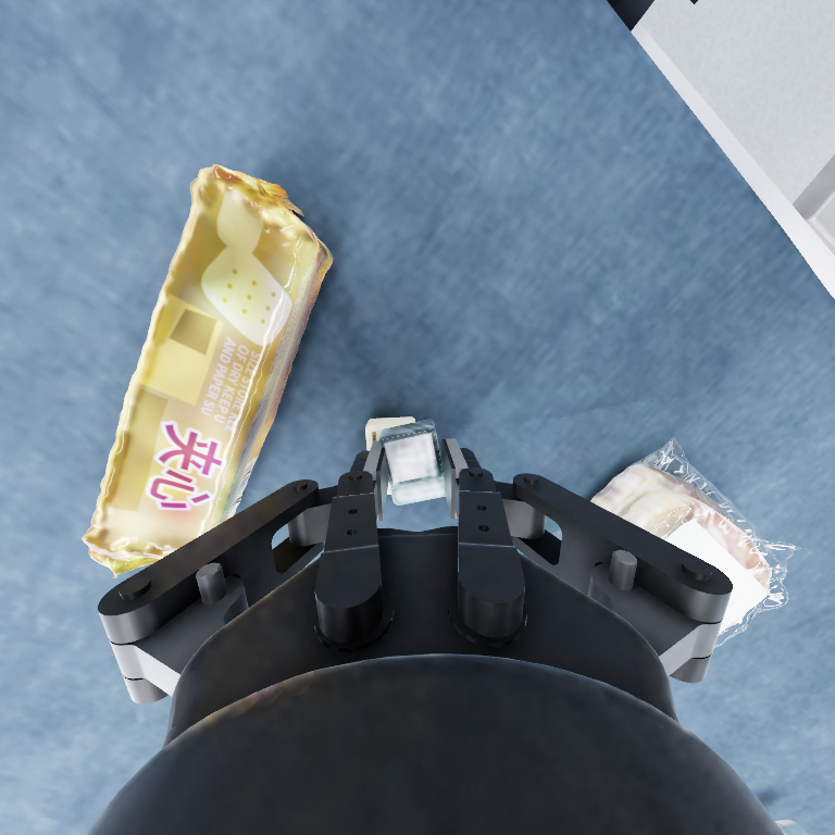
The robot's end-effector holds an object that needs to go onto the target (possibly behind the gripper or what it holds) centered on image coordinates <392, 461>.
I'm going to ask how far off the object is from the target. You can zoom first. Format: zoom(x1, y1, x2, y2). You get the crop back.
zoom(340, 370, 510, 540)
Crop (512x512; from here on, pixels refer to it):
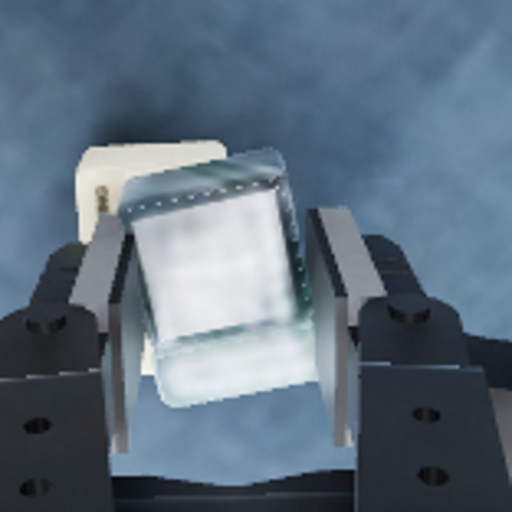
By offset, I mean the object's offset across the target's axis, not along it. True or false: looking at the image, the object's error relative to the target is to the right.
True
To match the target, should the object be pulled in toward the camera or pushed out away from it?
Pushed out
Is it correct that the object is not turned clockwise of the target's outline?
Yes
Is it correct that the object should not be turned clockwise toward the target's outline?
No
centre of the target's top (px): [156, 275]
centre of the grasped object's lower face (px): [222, 256]
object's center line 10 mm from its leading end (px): [223, 280]
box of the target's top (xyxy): [74, 164, 234, 380]
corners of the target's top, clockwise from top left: [74, 171], [225, 164], [234, 373], [92, 380]
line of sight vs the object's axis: 23°
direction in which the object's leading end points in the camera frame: [-0.02, -0.27, 0.96]
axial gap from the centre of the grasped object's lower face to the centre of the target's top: 3 mm
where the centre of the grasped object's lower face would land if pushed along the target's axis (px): [222, 250]
